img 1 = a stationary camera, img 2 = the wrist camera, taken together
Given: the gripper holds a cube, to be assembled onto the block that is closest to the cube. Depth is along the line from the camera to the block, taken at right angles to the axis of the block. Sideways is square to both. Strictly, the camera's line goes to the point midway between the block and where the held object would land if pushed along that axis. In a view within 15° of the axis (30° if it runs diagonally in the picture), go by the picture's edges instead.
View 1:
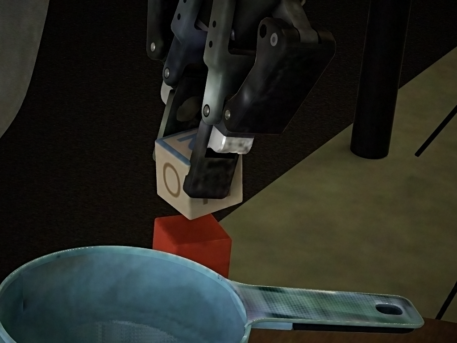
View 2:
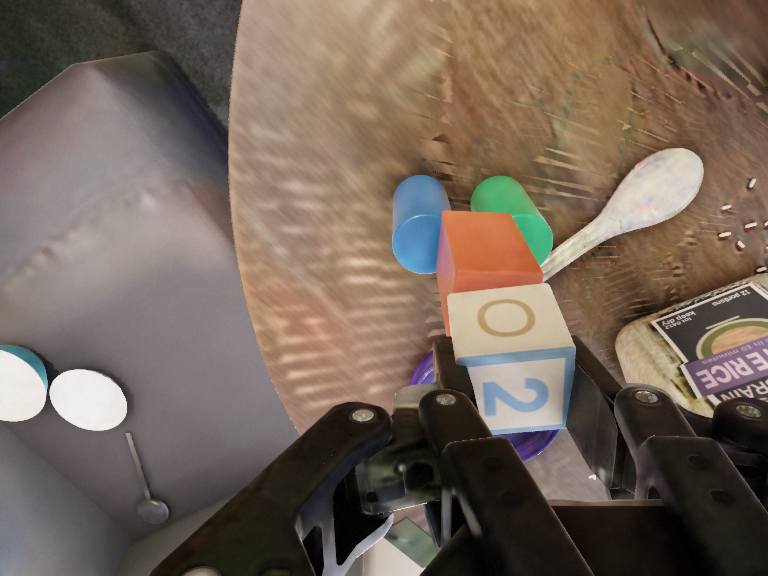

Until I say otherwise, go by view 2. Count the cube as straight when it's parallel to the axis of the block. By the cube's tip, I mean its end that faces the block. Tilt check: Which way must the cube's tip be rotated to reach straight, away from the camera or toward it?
The tip must be rotated 6.3° away from the camera.
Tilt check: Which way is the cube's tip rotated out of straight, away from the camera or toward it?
The tip is rotated 6.3° toward the camera.
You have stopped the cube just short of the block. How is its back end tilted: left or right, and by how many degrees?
Left, 2.2°
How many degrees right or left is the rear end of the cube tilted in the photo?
2.2° left.
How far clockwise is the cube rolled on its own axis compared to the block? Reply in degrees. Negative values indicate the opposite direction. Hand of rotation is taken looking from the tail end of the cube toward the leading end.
-11.0
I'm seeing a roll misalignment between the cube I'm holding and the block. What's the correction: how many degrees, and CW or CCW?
11.0° CW
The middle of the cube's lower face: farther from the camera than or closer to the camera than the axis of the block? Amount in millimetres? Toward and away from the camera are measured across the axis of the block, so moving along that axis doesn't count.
Closer, 2.9 mm
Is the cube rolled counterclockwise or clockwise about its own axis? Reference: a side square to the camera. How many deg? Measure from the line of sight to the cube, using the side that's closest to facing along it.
Clockwise, 9.3°
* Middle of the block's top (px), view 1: [193, 227]
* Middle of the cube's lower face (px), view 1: [199, 198]
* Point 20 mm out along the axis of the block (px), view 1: [196, 191]
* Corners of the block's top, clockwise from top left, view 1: [153, 217], [210, 210], [233, 239], [175, 246]
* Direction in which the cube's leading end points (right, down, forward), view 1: [0.01, 0.87, 0.49]
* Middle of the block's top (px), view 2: [494, 310]
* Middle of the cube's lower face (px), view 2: [498, 326]
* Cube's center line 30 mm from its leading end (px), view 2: [516, 395]
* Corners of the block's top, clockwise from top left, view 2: [455, 268], [545, 273], [530, 349], [446, 344]
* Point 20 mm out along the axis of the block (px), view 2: [504, 342]
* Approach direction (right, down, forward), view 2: [0.02, -0.46, 0.89]
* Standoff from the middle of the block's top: 14.9 mm
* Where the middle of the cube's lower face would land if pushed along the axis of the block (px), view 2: [491, 303]
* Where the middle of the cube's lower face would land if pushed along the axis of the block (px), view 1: [197, 226]
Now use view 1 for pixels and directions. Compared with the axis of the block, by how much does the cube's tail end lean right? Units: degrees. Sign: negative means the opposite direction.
-5.9
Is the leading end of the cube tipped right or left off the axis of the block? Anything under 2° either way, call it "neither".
Right
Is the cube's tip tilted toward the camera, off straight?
No.
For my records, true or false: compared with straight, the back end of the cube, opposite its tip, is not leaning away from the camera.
True
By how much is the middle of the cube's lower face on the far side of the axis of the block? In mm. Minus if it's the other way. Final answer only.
2.3
